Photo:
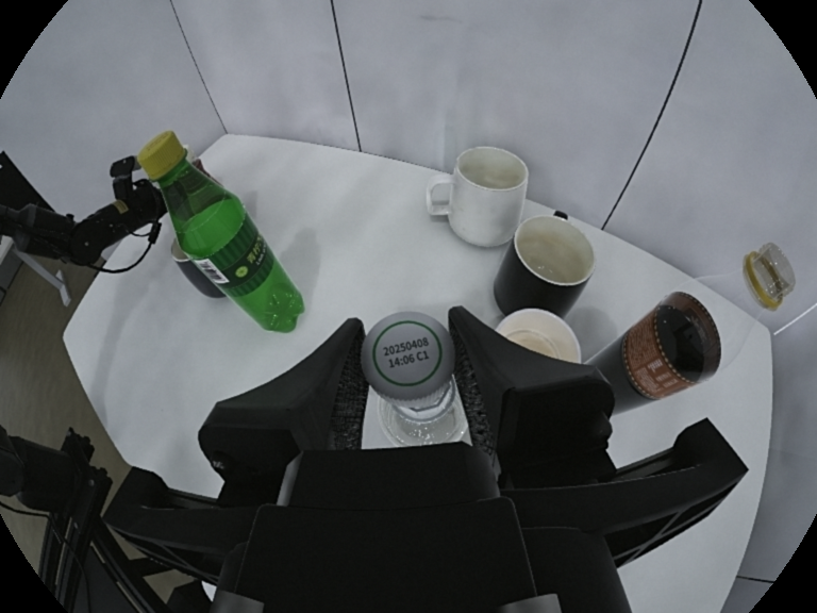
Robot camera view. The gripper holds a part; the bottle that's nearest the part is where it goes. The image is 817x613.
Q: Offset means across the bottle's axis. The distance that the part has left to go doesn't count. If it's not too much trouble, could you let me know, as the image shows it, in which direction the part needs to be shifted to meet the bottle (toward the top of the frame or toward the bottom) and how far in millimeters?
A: Toward the bottom of the frame, 1.2 mm
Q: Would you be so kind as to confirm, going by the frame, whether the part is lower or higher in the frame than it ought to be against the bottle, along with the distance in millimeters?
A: Higher, 1.2 mm
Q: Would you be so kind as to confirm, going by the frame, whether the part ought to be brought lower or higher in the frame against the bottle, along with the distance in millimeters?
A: Lower, 1.2 mm
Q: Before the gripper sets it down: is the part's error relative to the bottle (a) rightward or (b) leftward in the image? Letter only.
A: b
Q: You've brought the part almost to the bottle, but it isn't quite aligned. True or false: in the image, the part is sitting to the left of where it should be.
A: True
